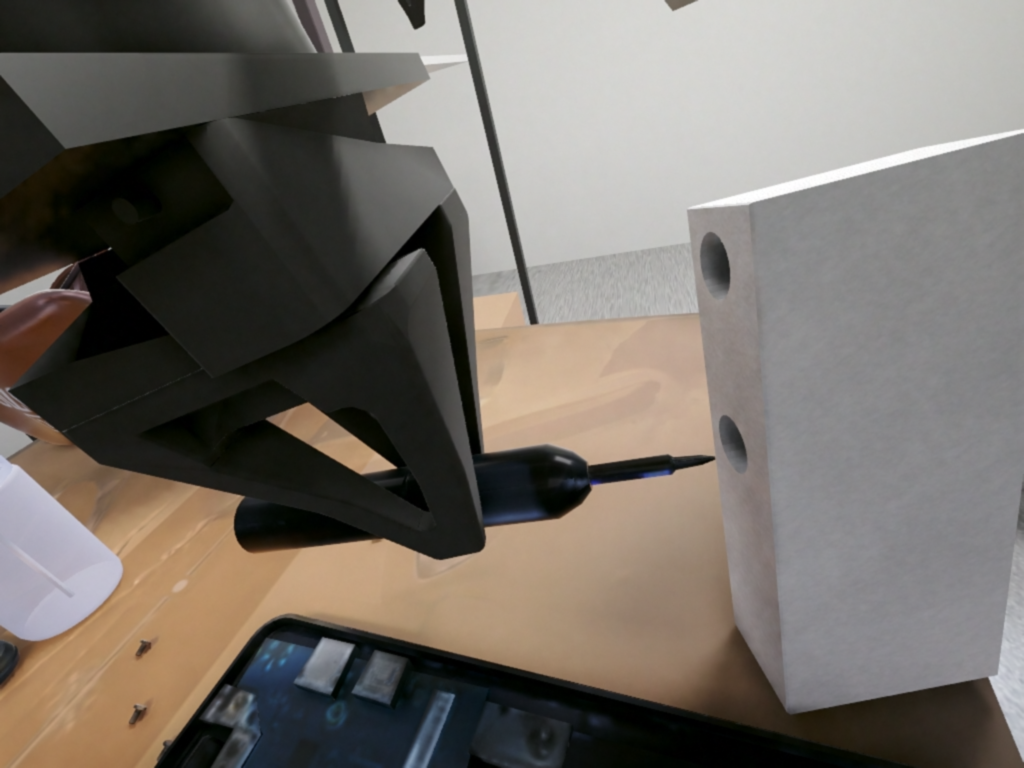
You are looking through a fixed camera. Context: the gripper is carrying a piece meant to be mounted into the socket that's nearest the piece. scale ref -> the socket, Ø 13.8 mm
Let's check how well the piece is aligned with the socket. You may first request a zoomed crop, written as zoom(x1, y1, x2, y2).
zoom(530, 340, 800, 610)
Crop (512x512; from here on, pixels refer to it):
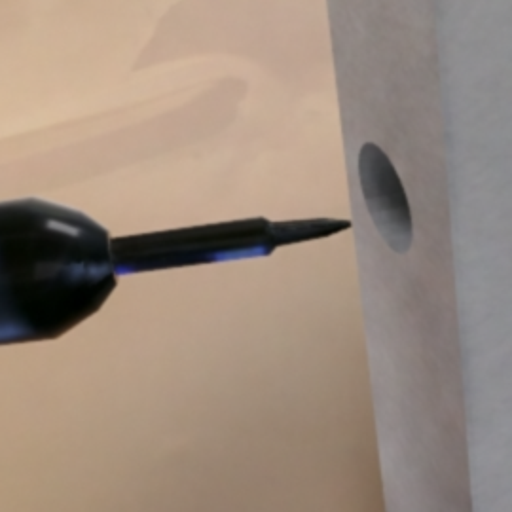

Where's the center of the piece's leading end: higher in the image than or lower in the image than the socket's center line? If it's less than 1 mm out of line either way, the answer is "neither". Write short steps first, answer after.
Leading end at (350, 223), socket at (383, 197)
Gap along the axis ≈ 4.4 mm
Pushed straight in, it lands at (386, 215)
Its miss has a component of 18.2 px toward the bottom of the picture
Scale that way ≈ 8.53 px/mm
Offset = 18.2 / 8.53 = 2.1 mm
Answer: lower

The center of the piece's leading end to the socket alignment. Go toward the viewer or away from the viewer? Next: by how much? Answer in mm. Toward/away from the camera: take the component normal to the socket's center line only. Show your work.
Leading end at (350, 223), socket at (383, 197)
Gap along the axis ≈ 4.4 mm
Pushed straight in, it lands at (386, 215)
Its miss has a component of 3.1 px away from the viewer
Scale that way ≈ 2.95 px/mm
Offset = 3.1 / 2.95 = 1.1 mm
Answer: toward, 1.1 mm

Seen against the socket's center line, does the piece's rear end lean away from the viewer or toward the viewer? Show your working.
If it were straight, the piece would be seen about 73° from end-on
It's seen about 83° from end-on
Its rear end leans 83 - 73 = 10° away from the viewer, so its leading end points toward the viewer
Answer: away

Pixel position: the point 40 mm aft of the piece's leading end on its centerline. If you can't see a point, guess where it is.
(32, 268)

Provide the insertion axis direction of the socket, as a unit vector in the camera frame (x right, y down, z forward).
[0.97, -0.23, -0.06]

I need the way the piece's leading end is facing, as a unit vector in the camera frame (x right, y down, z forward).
[0.95, -0.19, -0.25]

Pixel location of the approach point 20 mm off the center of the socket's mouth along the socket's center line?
(220, 234)

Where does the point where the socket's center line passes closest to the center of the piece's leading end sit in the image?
(348, 205)
